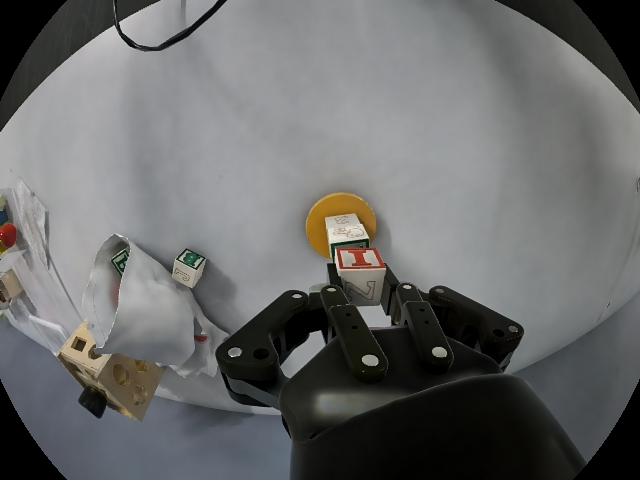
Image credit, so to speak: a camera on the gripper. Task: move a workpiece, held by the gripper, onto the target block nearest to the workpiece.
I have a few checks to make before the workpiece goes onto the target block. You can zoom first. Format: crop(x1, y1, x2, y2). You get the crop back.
crop(300, 210, 400, 310)
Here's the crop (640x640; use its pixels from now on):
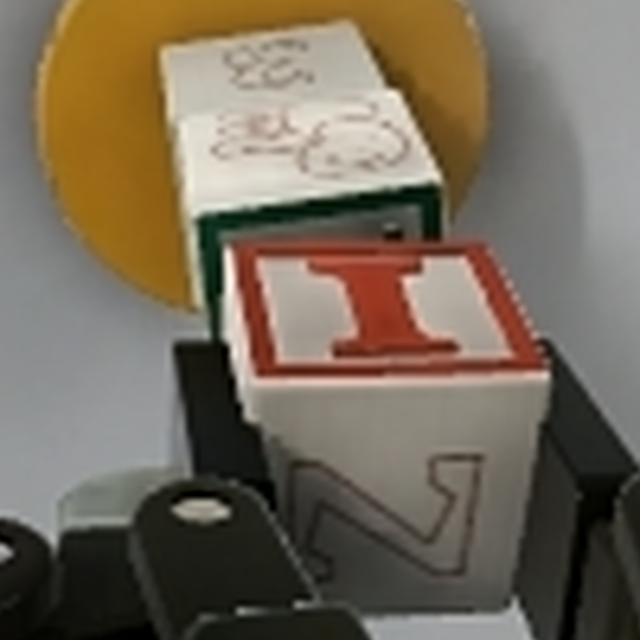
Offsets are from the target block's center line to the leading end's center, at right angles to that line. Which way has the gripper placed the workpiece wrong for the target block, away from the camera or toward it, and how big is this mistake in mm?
Away from the camera, 2.4 mm.
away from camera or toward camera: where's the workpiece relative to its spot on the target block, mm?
away from camera, 2.4 mm
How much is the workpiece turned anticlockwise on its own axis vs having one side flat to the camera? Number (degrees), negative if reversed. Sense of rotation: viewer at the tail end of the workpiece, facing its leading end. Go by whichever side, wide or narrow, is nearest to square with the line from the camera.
-18
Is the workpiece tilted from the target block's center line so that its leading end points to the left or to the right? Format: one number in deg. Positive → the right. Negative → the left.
0
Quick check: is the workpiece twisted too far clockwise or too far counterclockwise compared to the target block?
clockwise
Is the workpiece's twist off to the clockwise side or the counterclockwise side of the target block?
clockwise
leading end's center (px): [348, 355]
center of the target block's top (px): [328, 307]
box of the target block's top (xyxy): [187, 176, 456, 428]
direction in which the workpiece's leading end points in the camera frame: [-0.02, -0.41, 0.91]
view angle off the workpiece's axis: 32°
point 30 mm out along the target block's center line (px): [366, 446]
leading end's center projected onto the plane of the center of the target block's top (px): [338, 322]
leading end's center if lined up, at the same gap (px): [337, 340]
